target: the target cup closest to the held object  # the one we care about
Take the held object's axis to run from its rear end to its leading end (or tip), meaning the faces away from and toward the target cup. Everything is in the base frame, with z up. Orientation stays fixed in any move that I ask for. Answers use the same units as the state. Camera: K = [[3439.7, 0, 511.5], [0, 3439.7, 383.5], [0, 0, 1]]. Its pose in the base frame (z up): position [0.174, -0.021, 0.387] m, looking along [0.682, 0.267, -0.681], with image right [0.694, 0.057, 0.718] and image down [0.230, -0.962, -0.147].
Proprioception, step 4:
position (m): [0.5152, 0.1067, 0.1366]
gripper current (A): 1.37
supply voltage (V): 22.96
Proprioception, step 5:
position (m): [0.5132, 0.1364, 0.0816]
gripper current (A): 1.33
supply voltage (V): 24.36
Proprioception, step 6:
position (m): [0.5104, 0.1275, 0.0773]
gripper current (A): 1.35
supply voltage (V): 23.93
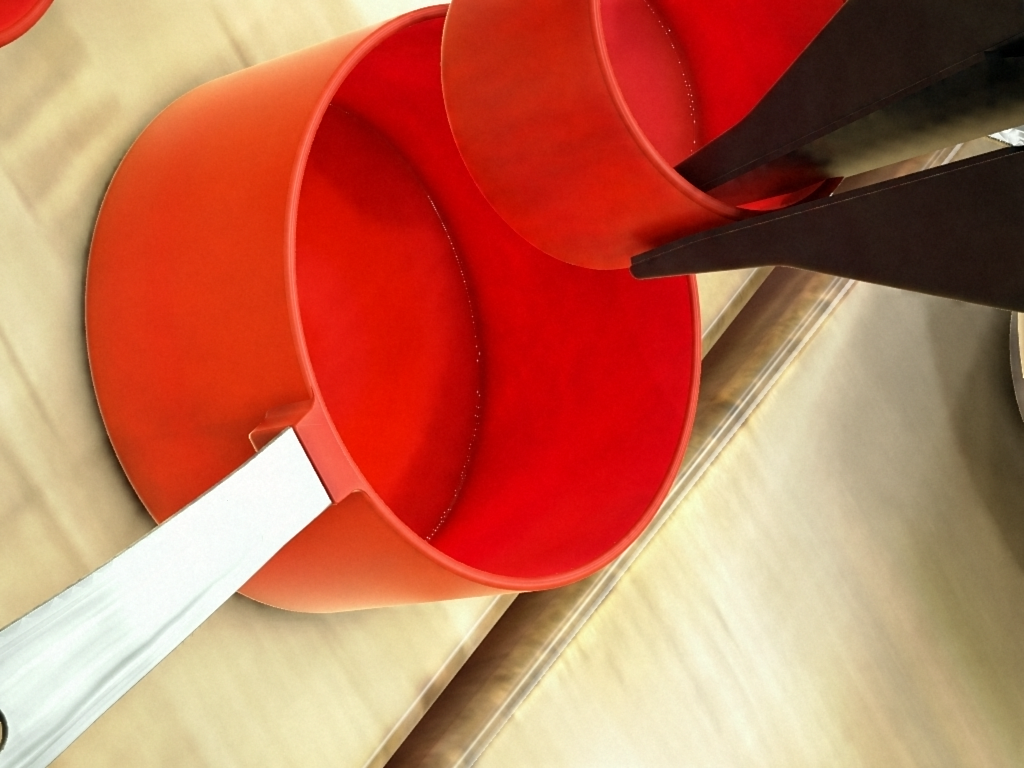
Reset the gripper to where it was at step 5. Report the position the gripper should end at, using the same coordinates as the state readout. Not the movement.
[0.5132, 0.1364, 0.0816]
